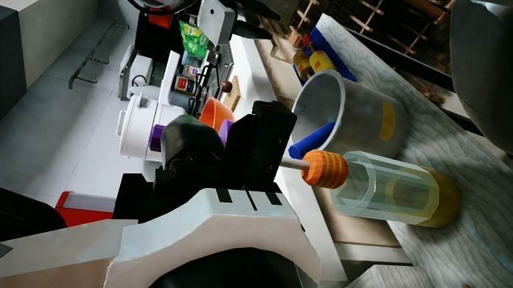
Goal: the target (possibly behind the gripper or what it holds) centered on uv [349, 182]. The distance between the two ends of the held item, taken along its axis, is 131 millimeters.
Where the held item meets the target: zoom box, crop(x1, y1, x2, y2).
crop(250, 120, 400, 270)
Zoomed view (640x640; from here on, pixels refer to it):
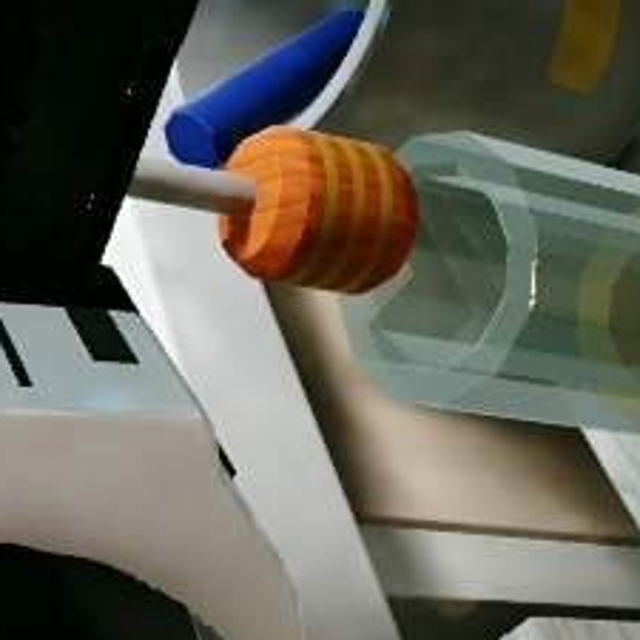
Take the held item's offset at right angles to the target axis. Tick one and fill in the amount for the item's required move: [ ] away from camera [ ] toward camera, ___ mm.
Toward camera, 5.6 mm
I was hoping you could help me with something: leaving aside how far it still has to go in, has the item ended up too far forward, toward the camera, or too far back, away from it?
back
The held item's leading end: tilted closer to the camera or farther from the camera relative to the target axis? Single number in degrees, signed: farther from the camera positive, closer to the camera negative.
-5.5
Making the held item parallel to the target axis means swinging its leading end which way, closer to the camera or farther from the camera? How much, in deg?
farther, 5.5°
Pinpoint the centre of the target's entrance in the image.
(426, 265)
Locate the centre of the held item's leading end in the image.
(380, 223)
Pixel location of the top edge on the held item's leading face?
(391, 157)
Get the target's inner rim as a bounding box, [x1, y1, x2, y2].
[358, 166, 505, 369]
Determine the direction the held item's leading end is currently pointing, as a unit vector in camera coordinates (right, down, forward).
[0.94, 0.19, 0.28]
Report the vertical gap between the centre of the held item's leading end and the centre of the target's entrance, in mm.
6.5 mm
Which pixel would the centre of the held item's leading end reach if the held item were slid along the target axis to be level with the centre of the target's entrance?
(409, 229)
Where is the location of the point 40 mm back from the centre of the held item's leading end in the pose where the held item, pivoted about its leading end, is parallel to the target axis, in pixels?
(181, 181)
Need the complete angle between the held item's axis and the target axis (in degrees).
5.5°
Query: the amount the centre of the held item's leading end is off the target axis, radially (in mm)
7.9 mm
